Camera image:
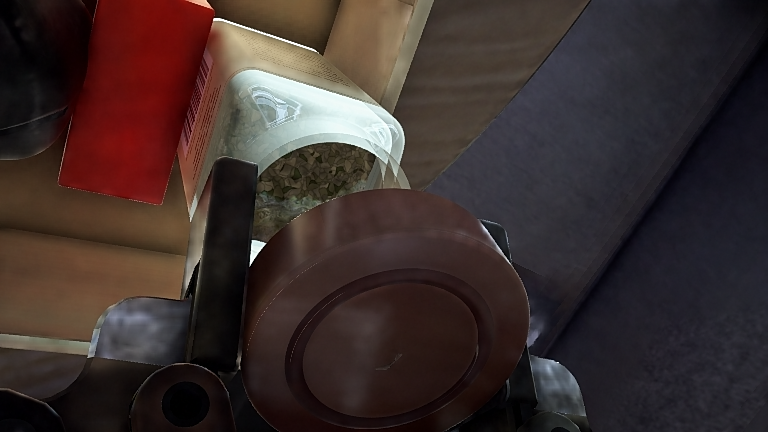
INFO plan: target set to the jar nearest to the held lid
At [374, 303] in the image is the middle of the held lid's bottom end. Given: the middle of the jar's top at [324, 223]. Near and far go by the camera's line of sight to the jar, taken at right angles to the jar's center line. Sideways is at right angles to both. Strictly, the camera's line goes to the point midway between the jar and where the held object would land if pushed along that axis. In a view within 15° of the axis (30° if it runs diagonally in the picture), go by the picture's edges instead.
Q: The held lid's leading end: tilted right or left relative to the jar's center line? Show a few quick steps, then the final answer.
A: Leading end at [374, 303]
10 mm back along its center line: [388, 344]
If it were straight, that would be at [395, 338]
The difference has a component of 9.0 px left
At about 6.59 px/mm, that's 9.0 / 6.59 = 1.4 mm
Its back end leans asin(1.4 / 10) = 8° that way, so its leading end points right
Final answer: right
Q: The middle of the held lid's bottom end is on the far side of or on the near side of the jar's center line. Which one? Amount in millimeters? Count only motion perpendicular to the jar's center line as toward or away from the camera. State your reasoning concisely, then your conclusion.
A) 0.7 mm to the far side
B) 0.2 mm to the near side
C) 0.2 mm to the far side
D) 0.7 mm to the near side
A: Leading end at [374, 303], jar at [324, 223]
Gap along the axis ≈ 30.3 mm
Pushed straight on, it lands at [327, 225]
Its miss has a component of 2.9 px to the far side
Scale that way ≈ 4.28 px/mm
Offset = 2.9 / 4.28 = 0.7 mm
Final answer: A
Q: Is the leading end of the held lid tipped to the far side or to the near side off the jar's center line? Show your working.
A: Leading end at [374, 303]
10 mm back along its center line: [388, 344]
If it were straight, that would be at [395, 338]
The difference has a component of 2.8 px to the far side
At about 5.02 px/mm, that's 2.8 / 5.02 = 0.6 mm
Its back end leans asin(0.6 / 10) = 3° that way, so its leading end points to the near side
Final answer: near side
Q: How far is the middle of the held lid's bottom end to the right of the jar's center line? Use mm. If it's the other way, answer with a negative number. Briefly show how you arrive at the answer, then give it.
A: Leading end at [374, 303], jar at [324, 223]
Gap along the axis ≈ 30.3 mm
Pushed straight on, it lands at [327, 225]
Its miss has a component of 1.6 px right
Scale that way ≈ 4.94 px/mm
Offset = 1.6 / 4.94 = 0.3 mm
Final answer: 0.3
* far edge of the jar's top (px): [364, 290]
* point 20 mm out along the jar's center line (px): [353, 271]
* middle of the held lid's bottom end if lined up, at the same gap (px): [371, 301]
